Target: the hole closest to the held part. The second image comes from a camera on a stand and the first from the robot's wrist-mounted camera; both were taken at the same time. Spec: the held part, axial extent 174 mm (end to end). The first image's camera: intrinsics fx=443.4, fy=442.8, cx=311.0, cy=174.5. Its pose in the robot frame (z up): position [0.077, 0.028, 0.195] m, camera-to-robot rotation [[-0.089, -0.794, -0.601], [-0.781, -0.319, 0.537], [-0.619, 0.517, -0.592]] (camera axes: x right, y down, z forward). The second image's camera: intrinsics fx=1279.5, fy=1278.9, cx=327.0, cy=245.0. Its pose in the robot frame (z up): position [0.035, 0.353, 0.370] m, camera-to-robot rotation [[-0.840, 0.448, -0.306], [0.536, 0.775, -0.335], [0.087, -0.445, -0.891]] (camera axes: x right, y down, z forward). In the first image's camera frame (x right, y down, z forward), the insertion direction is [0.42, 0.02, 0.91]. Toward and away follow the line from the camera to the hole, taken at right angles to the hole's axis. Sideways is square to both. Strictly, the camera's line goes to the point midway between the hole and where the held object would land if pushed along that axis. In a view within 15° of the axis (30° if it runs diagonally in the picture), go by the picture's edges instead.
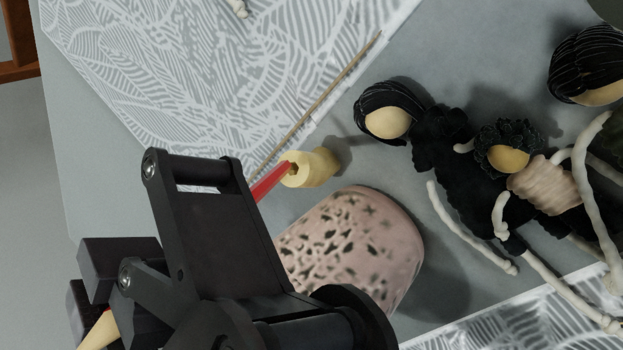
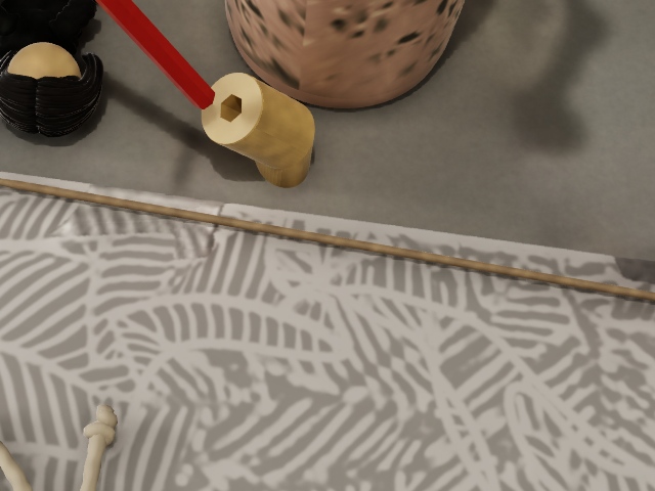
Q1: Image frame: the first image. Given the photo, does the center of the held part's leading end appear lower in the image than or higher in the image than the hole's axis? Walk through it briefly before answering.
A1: Leading end at (286, 165), hole at (292, 168)
Gap along the axis ≈ 10.0 mm
Pushed straight in, it lands at (294, 166)
Its miss has a component of 2.7 px up in the image
Scale that way ≈ 1.7 px/mm
Offset = 2.7 / 1.7 = 1.6 mm
Answer: higher

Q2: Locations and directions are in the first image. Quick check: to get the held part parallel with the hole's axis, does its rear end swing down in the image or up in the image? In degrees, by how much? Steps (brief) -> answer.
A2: Leading end at (286, 165)
50 mm back along its center line: (259, 190)
If it were straight, that would be at (235, 161)
The difference has a component of 27.1 px down in the image
At about 2.16 px/mm, that's 27.1 / 2.16 = 12.5 mm
Its rear end leans asin(12.5 / 50) = 14° that way, so its leading end points up in the image
Answer: 14° up

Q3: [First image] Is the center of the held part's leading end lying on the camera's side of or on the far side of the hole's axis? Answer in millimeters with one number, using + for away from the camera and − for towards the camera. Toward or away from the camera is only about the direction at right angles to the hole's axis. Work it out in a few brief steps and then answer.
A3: The first image: leading end at (286, 165), hole at (292, 168)
The second image: leading end at (206, 101), hole at (231, 108)
Let g be the gap along the axis, d the offset away from the first image's camera, and s the offset downward in the first image
s ≈ -1.6 mm
In the first image it looks 3.8 mm out along the axis: 0.46 g + 0.89 d + 0.01 s = 3.8
In the second image it looks 7.4 mm out along the axis: 0.64 g - 0.75 d - 0.15 s = 7.4
Solving: g = 10.1 mm, d = -0.9 mm
Answer: -0.9

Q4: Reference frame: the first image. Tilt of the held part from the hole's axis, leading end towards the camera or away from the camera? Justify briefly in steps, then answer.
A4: Leading end at (286, 165)
50 mm back along its center line: (259, 190)
If it were straight, that would be at (235, 161)
The difference has a component of 22.1 px towards the camera
At about 1.83 px/mm, that's 22.1 / 1.83 = 12.1 mm
Its rear end leans asin(12.1 / 50) = 14° that way, so its leading end points away from the camera
Answer: away
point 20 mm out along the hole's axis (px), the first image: (275, 167)
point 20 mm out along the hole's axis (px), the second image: (190, 87)
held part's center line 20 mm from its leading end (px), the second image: (166, 58)
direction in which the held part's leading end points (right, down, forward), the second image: [0.49, 0.53, 0.70]
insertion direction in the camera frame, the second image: [0.52, 0.20, 0.83]
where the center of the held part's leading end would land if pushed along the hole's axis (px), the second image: (226, 110)

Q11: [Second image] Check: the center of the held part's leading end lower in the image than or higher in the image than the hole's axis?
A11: lower

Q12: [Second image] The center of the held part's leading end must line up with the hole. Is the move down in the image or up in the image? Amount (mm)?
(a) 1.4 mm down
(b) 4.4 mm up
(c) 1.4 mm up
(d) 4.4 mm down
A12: c
